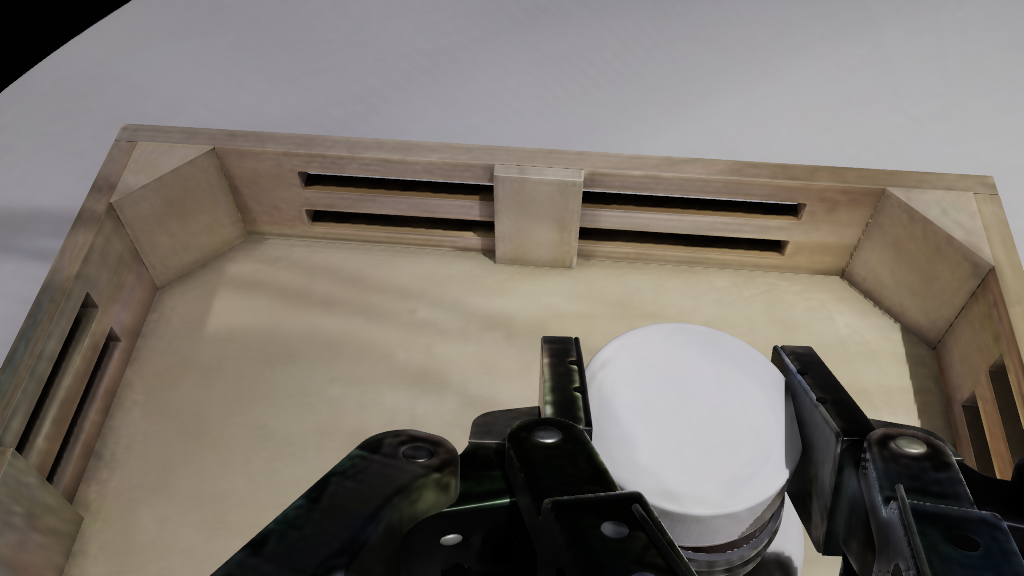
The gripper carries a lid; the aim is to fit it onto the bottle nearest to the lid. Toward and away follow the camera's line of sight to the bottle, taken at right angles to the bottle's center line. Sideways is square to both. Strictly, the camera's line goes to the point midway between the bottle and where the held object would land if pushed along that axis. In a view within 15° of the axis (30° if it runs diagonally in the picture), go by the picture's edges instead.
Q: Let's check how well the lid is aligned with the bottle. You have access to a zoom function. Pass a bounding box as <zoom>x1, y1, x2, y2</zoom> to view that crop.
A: <zoom>420, 116, 880, 576</zoom>
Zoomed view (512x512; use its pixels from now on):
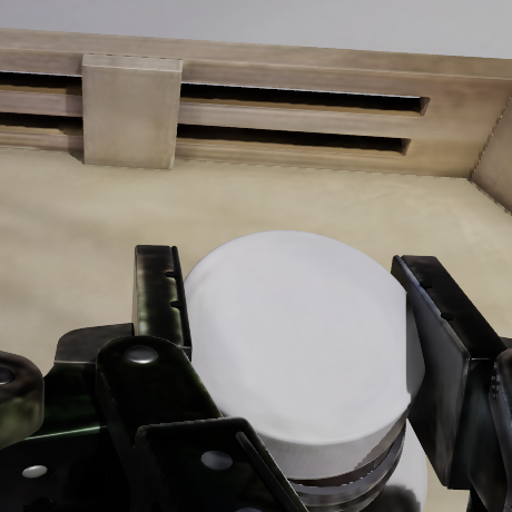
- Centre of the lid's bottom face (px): x=287, y=365
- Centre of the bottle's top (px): x=311, y=402
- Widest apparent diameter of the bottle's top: 198 px
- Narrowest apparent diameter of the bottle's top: 170 px
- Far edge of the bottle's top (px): x=338, y=325
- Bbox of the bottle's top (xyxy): [216, 317, 408, 497]
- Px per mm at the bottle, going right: 5.7
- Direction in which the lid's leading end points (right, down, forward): [-0.02, 0.66, 0.75]
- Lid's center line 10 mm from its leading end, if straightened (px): x=297, y=336
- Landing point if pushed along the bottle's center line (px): x=270, y=416
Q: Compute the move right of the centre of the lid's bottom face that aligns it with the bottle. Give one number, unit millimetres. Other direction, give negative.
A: +6
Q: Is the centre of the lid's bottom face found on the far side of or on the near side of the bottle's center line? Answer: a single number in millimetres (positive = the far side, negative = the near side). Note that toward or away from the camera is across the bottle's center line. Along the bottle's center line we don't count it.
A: -6
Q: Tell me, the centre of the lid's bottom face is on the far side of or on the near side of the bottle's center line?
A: Near side
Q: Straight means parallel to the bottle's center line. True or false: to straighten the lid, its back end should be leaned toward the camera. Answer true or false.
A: true
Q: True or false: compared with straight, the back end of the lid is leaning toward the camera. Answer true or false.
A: false
